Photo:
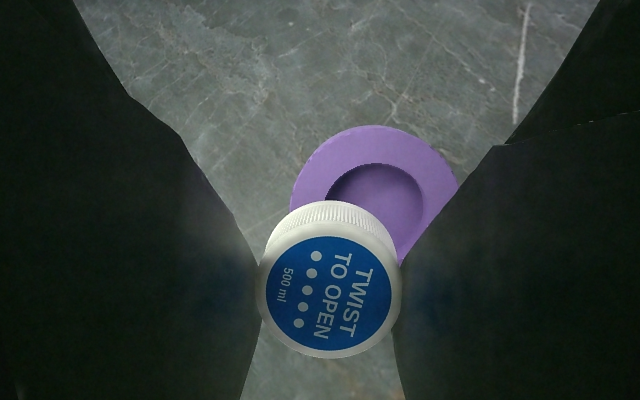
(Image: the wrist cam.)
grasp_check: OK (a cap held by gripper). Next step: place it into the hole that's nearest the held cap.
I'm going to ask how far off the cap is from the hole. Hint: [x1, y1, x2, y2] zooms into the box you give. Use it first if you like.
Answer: [200, 120, 480, 400]
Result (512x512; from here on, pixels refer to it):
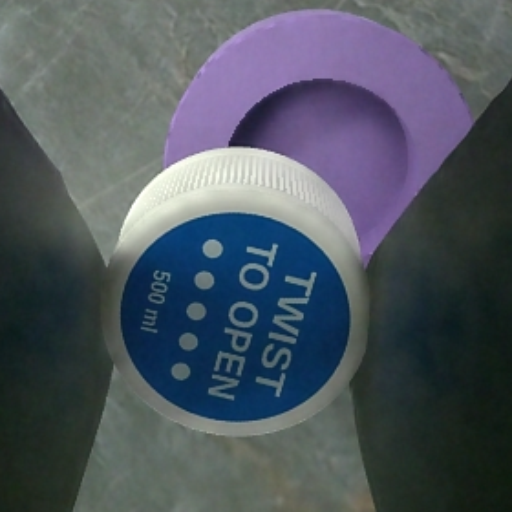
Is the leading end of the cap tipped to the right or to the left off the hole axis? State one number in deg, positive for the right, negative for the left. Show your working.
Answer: Leading end at (238, 263)
10 mm back along its center line: (236, 297)
If it were straight, that would be at (235, 295)
The difference has a component of 0.1 px to the right
At about 8.68 px/mm, that's 0.1 / 8.68 = 0.0 mm
Its tail end leans asin(0.0 / 10) = 0° that way
Answer: 0
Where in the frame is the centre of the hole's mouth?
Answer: (320, 175)
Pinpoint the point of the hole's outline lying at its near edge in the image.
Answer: (311, 79)
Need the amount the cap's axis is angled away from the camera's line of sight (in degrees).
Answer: 23
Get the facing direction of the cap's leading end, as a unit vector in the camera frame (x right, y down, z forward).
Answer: [0.05, -0.25, 0.97]
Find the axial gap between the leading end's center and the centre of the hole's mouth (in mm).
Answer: 34.5
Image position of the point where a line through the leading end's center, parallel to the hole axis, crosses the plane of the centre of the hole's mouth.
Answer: (244, 188)
